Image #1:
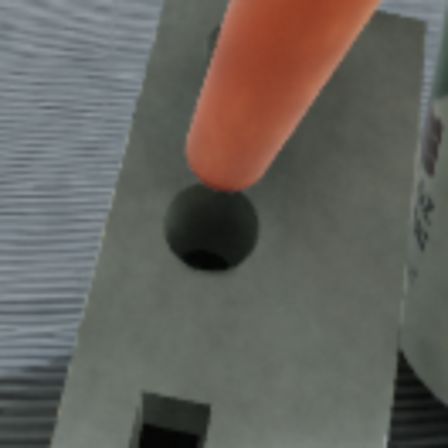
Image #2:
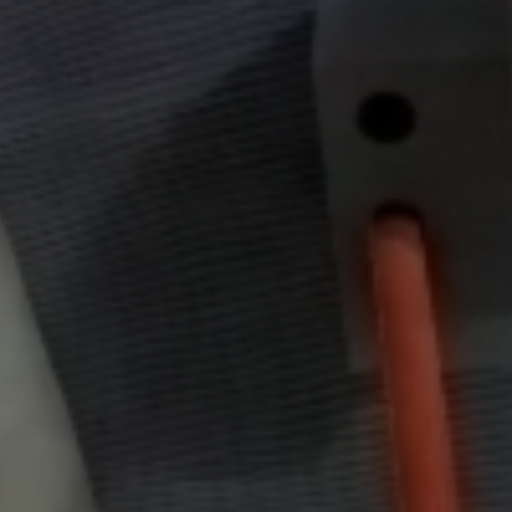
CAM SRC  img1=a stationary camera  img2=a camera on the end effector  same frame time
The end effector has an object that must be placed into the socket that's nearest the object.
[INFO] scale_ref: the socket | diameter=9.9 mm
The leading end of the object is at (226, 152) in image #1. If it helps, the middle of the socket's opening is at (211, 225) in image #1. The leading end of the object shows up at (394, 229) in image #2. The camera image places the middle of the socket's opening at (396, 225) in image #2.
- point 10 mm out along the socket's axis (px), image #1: (219, 183)
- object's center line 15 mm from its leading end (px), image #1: (254, 95)
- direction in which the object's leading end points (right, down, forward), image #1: [-0.10, 0.21, 0.97]
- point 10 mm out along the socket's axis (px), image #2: (395, 258)
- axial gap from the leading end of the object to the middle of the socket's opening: 7.9 mm
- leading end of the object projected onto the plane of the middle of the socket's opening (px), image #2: (394, 204)
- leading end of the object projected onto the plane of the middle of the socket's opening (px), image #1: (220, 187)
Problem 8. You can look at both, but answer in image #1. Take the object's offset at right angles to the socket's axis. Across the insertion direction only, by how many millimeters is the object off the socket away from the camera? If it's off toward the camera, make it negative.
+4.4 mm
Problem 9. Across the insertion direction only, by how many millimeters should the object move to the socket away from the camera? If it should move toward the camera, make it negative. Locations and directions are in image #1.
-4.4 mm
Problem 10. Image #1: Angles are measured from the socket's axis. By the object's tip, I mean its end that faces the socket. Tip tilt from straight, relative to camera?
10° away from the camera.
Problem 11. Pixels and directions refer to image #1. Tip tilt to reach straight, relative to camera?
10° toward the camera.
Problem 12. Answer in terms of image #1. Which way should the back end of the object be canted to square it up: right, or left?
It should be canted left.
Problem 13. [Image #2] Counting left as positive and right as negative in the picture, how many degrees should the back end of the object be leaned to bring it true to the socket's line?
6°
